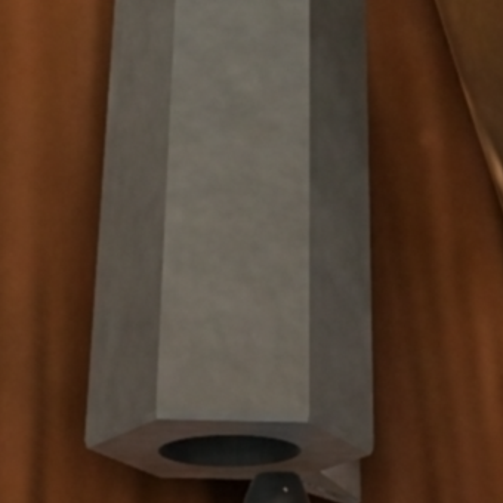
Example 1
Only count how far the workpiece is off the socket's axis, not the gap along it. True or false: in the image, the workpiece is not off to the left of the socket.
True
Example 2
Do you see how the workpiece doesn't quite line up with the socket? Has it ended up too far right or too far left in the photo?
It's ended up too far right.
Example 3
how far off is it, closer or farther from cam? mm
farther, 2 mm
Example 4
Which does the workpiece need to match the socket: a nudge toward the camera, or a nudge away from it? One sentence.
It needs a nudge toward the camera.
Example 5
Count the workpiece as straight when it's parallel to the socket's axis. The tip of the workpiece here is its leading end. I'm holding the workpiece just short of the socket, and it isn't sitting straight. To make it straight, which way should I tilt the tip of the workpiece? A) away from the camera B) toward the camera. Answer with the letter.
A
